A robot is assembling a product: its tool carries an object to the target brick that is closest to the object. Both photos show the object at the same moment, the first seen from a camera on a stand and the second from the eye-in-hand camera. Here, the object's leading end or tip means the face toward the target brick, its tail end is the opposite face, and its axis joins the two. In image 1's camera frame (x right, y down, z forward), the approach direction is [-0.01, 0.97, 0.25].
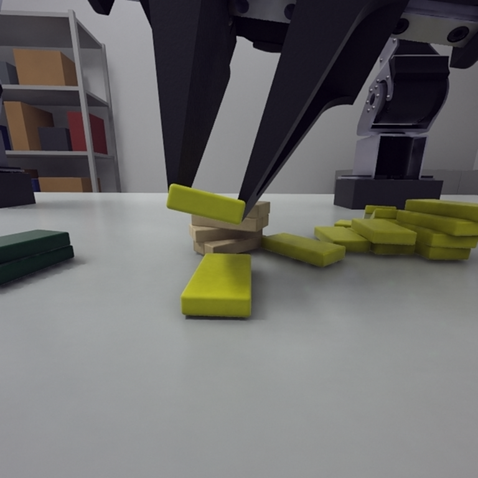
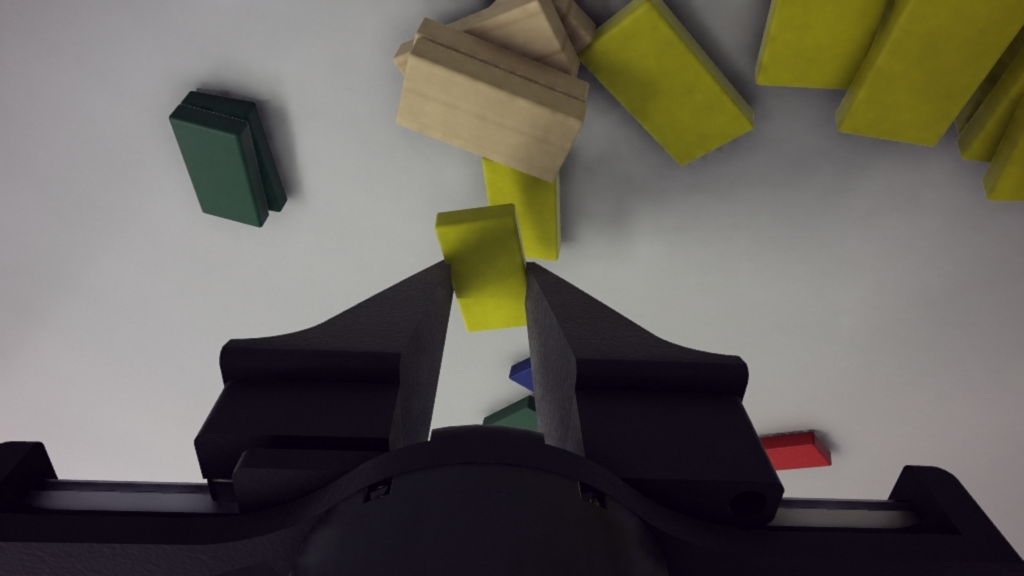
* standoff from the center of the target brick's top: 21.2 mm
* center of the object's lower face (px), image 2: [489, 263]
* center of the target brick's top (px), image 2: [521, 214]
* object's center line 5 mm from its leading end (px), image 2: [489, 276]
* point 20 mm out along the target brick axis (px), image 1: [221, 217]
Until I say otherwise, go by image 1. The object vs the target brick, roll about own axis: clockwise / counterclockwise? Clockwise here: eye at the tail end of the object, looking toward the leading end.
counterclockwise
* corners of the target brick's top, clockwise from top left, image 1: [205, 252], [251, 254], [249, 297], [176, 294]
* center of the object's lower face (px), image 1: [208, 214]
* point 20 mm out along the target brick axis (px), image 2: [507, 264]
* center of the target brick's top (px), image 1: [222, 269]
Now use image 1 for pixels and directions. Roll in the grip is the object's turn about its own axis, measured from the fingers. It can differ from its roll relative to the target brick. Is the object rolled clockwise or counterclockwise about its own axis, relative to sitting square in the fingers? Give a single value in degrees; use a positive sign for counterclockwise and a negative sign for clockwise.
12
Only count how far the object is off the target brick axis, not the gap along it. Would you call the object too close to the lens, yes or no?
No
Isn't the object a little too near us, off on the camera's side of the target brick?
No
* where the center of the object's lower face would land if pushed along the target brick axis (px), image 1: [209, 268]
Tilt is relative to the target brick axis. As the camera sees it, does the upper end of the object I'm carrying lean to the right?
Yes
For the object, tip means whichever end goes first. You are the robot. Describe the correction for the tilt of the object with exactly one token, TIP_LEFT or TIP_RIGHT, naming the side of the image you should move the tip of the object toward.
TIP_RIGHT
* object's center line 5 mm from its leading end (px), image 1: [211, 200]
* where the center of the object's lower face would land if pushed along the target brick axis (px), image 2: [505, 211]
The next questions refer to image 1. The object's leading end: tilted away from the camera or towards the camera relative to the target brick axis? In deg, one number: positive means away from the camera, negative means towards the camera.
-5
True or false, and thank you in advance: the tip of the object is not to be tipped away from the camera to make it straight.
False
